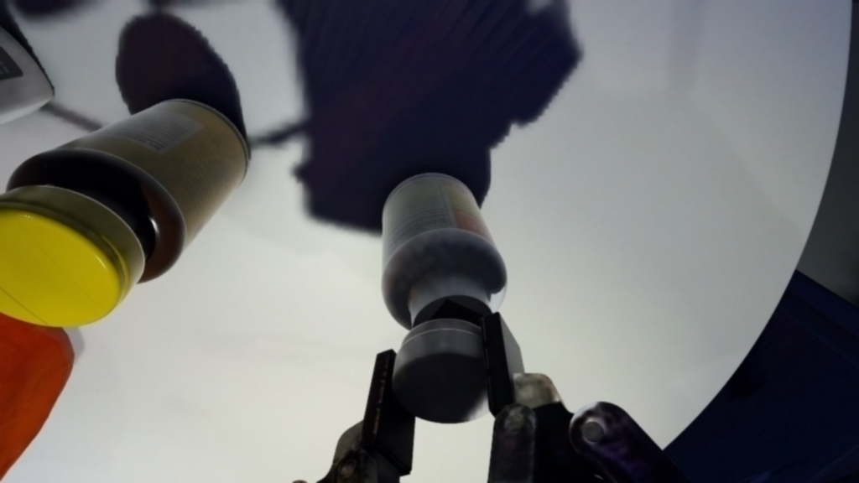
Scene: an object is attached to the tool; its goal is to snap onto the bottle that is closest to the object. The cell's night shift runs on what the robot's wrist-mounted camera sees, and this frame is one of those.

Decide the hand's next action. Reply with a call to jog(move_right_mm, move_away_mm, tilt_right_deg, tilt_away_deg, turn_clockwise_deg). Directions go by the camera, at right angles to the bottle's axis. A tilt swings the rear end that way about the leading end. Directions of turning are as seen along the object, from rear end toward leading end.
jog(4.2, -7.4, 8, 0, 0)
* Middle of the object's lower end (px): (447, 353)
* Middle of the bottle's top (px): (453, 327)
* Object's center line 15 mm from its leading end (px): (447, 386)
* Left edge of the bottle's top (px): (412, 335)
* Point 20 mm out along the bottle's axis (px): (462, 368)
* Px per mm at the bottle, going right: 2.6
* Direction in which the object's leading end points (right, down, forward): [0.04, -0.54, 0.84]
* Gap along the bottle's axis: 5.5 mm
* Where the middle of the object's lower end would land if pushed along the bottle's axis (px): (445, 342)
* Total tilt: 8 degrees
